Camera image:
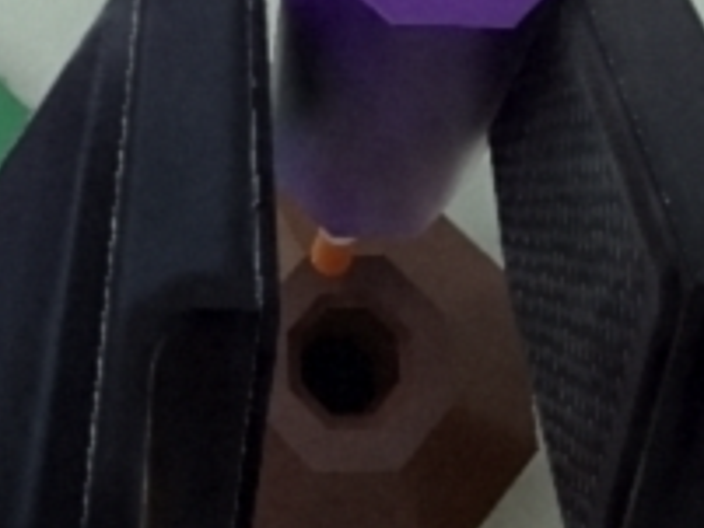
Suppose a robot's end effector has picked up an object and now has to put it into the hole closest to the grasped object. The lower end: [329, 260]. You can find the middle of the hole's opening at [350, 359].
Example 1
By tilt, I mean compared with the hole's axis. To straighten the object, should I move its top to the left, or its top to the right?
Top to the left

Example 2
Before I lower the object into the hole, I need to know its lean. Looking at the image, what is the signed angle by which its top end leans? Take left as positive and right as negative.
-3°

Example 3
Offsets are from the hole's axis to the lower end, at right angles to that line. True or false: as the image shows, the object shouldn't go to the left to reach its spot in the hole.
True

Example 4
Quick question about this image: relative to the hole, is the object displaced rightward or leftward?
It's displaced leftward.

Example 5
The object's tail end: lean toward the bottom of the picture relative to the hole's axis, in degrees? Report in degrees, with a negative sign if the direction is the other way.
-9

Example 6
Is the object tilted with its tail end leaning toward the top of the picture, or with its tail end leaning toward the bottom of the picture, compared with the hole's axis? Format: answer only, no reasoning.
Up

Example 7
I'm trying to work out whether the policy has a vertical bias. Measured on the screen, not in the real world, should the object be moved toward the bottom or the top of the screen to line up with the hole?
Bottom
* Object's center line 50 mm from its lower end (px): [386, 72]
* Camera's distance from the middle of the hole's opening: 15.1 cm

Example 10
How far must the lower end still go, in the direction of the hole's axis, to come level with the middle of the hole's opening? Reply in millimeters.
Can't tell exactly when looking along the axis: probably 0 to 12 mm. A side view would settle it.
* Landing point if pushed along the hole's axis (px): [328, 262]
